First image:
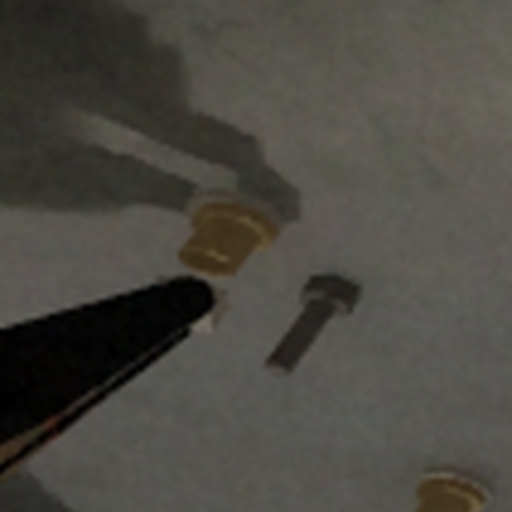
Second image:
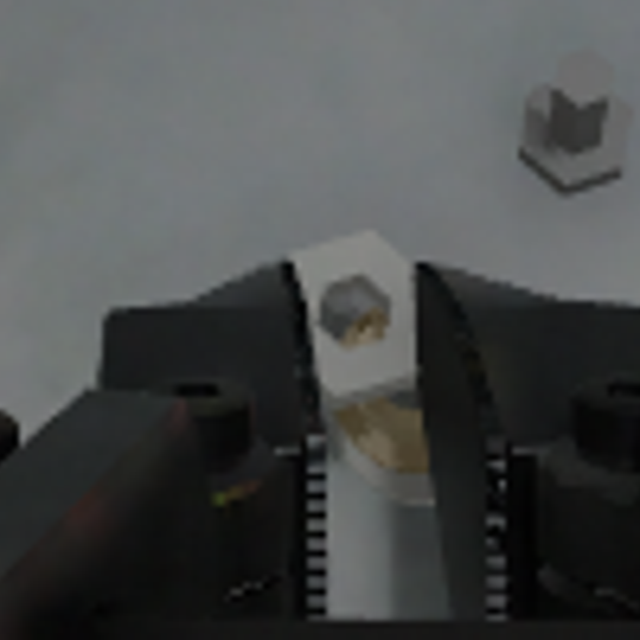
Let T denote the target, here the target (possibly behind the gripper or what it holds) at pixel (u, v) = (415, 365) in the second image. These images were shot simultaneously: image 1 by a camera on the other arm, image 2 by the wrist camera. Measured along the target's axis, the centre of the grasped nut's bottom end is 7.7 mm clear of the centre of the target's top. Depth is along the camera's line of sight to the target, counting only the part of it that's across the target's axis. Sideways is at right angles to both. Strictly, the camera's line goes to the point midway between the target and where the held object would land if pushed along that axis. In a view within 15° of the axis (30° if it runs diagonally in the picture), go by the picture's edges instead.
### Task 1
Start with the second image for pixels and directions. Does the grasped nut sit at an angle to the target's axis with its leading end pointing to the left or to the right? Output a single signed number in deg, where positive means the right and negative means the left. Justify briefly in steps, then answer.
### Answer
Leading end at (351, 327)
10 mm back along its center line: (357, 295)
If it were straight, that would be at (347, 299)
The difference has a component of 9.6 px to the right
At about 13.67 px/mm, that's 9.6 / 13.67 = 0.7 mm
Its back end leans asin(0.7 / 10) = 4° that way, so its leading end points to the left
So: -4
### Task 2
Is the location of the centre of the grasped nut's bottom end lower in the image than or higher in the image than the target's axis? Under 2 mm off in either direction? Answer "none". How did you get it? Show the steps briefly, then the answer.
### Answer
Leading end at (351, 327), target at (415, 365)
Gap along the axis ≈ 7.7 mm
Pushed straight on, it lands at (354, 347)
Its miss has a component of 19.3 px toward the top of the picture
Scale that way ≈ 12.78 px/mm
Offset = 19.3 / 12.78 = 1.5 mm
So: none
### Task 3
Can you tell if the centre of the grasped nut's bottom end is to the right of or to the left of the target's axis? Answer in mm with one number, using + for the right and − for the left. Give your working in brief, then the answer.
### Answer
Leading end at (351, 327), target at (415, 365)
Gap along the axis ≈ 7.7 mm
Pushed straight on, it lands at (354, 347)
Its miss has a component of 60.7 px to the left
Scale that way ≈ 12.78 px/mm
Offset = 60.7 / 12.78 = 4.7 mm
So: -4.7
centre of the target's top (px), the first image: (206, 263)
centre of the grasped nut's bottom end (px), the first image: (194, 291)
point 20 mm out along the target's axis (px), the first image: (131, 357)
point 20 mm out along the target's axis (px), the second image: (413, 312)
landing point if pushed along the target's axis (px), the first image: (222, 255)
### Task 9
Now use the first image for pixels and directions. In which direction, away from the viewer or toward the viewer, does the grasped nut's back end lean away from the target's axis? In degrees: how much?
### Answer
4 degrees away
